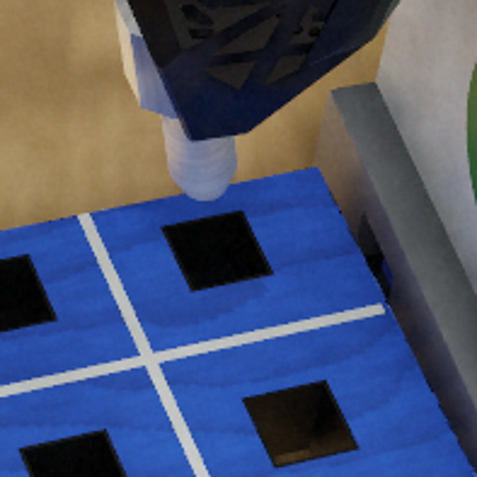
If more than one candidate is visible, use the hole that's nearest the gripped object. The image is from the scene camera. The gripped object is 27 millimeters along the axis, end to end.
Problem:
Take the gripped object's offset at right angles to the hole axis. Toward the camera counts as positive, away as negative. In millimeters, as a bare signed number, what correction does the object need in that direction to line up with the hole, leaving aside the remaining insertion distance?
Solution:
-1.9

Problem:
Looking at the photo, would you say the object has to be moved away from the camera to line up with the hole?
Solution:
Yes

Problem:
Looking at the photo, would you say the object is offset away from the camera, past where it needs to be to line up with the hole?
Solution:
No

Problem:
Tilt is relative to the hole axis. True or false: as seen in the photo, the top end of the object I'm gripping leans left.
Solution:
True

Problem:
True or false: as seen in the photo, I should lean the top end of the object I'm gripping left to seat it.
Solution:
False

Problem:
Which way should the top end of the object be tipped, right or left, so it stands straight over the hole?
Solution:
It should be tipped right.

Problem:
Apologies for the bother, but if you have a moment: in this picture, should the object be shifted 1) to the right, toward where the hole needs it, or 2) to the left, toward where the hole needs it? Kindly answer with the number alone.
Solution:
1

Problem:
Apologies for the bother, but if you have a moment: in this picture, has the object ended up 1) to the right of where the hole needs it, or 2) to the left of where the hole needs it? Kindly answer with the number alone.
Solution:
2

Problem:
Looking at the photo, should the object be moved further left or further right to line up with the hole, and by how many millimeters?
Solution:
Further right, 2.1 mm
